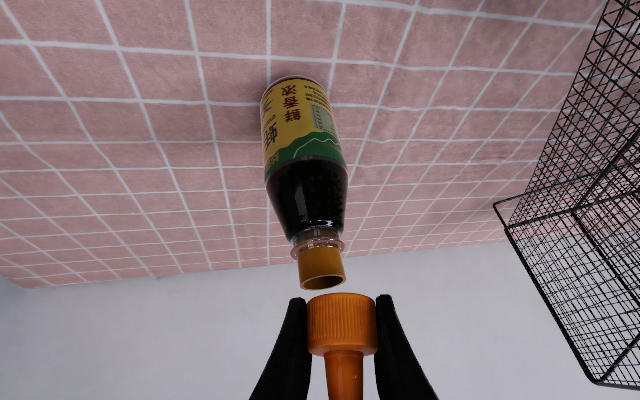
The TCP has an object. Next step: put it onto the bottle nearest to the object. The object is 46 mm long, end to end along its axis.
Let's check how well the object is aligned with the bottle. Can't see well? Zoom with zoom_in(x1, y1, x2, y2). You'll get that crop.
zoom_in(230, 180, 450, 400)
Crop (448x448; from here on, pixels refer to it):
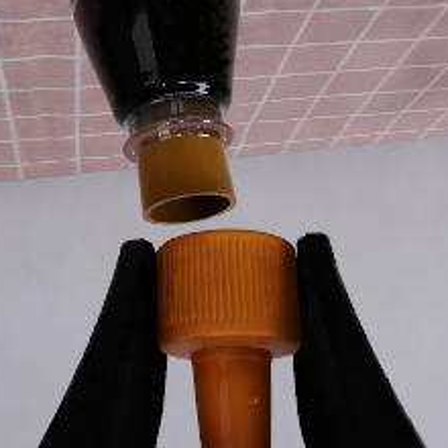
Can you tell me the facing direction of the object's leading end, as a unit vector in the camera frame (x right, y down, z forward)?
[0.00, -0.79, 0.61]
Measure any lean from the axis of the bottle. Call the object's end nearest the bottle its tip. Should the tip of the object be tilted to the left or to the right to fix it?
The tip should be tilted to the left.
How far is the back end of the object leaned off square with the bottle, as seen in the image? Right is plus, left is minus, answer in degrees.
-8°
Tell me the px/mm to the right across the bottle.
3.8
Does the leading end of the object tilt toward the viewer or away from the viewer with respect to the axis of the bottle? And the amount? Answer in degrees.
5° away
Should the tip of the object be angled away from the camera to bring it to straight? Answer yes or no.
no
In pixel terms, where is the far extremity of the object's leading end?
[227, 273]
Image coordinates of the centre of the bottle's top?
[190, 209]
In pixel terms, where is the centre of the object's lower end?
[225, 253]
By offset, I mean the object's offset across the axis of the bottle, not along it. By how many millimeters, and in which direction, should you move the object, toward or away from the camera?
16 mm away from the camera
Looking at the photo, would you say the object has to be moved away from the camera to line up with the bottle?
Yes
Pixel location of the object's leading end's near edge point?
[223, 228]
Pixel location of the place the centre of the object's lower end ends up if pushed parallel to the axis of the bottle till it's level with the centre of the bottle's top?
[212, 184]
